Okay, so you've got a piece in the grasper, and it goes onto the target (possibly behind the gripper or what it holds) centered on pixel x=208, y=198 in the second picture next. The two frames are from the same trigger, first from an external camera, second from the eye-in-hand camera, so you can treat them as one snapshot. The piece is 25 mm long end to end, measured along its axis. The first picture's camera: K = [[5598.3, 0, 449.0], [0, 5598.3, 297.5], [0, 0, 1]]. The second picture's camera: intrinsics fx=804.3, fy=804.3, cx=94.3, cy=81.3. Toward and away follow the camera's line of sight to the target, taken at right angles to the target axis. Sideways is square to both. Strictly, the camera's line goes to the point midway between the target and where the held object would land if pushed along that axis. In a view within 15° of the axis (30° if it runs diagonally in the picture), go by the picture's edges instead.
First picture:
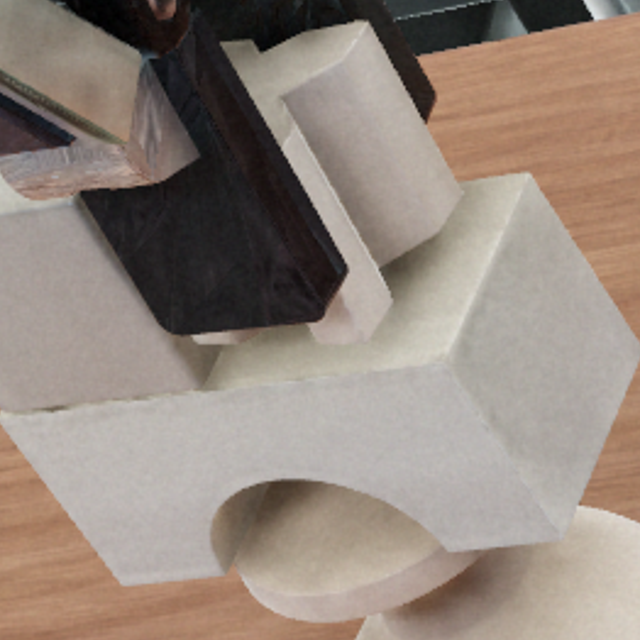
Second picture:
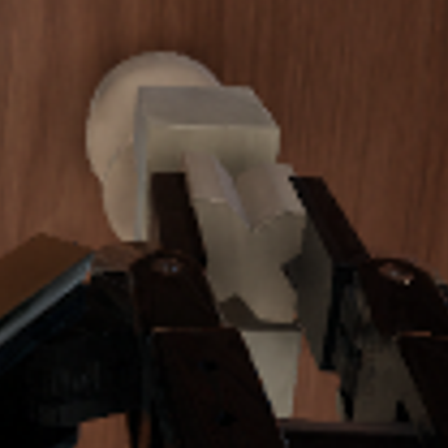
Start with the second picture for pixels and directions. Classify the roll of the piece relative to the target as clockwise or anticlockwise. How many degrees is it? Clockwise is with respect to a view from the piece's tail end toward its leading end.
6.5° clockwise
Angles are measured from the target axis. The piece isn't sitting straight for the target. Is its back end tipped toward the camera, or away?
Toward
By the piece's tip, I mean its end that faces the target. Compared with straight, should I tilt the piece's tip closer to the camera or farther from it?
Closer to the camera.
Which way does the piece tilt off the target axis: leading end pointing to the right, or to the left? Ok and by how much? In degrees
1.2° right
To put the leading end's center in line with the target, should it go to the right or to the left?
left
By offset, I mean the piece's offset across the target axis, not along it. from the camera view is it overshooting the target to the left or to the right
to the right
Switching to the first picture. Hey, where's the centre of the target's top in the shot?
(357, 281)
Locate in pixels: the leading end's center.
(329, 269)
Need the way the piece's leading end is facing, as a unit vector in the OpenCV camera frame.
[0.41, 0.73, 0.54]
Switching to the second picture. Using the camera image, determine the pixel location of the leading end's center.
(225, 206)
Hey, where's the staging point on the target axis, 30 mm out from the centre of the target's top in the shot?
(233, 269)
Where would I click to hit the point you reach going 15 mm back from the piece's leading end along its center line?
(236, 238)
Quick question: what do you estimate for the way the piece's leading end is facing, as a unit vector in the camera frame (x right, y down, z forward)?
[0.02, -0.28, 0.96]
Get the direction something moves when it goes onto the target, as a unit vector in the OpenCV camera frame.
[-0.02, -0.32, 0.95]
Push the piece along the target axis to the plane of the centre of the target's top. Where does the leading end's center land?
(221, 197)
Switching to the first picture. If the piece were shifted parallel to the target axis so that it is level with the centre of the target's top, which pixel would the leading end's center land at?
(350, 300)
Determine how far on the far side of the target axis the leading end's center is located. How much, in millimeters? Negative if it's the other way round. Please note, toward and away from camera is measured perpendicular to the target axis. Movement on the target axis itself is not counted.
-2.4
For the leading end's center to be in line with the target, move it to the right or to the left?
right
